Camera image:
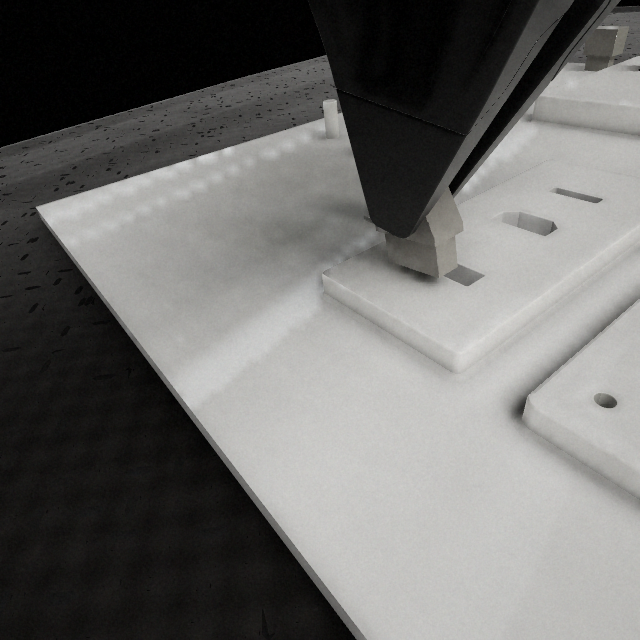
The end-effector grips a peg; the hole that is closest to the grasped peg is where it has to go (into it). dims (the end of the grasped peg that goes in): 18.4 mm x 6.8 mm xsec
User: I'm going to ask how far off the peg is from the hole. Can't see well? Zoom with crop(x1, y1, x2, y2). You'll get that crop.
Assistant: crop(330, 160, 520, 350)
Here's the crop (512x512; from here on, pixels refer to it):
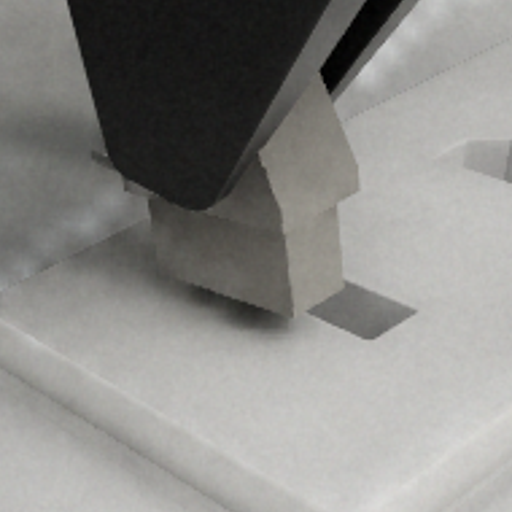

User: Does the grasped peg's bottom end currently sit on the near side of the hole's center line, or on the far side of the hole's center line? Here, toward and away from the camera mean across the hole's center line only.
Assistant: Near side

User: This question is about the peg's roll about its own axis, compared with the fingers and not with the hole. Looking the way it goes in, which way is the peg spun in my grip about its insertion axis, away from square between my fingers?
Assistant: Clockwise

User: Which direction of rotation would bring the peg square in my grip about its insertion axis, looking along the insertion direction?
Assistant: Counterclockwise

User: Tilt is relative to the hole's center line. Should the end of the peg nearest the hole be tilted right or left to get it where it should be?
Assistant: left

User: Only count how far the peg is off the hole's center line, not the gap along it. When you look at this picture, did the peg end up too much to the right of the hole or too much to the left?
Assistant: left

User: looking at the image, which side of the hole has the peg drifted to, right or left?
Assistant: left

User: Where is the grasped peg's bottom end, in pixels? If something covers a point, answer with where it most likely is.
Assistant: (247, 279)

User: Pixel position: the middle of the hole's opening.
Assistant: (314, 289)

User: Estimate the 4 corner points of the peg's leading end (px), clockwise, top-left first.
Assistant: (159, 273), (207, 246), (345, 287), (294, 318)

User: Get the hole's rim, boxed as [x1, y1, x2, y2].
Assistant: [217, 244, 419, 340]

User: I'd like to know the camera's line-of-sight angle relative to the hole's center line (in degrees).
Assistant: 59.0

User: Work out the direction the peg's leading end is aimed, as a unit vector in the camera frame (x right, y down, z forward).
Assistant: [0.23, 0.82, 0.52]

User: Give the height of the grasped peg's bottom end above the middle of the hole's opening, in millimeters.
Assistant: 4.1

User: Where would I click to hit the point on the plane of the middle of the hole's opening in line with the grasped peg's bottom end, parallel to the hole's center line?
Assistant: (246, 315)
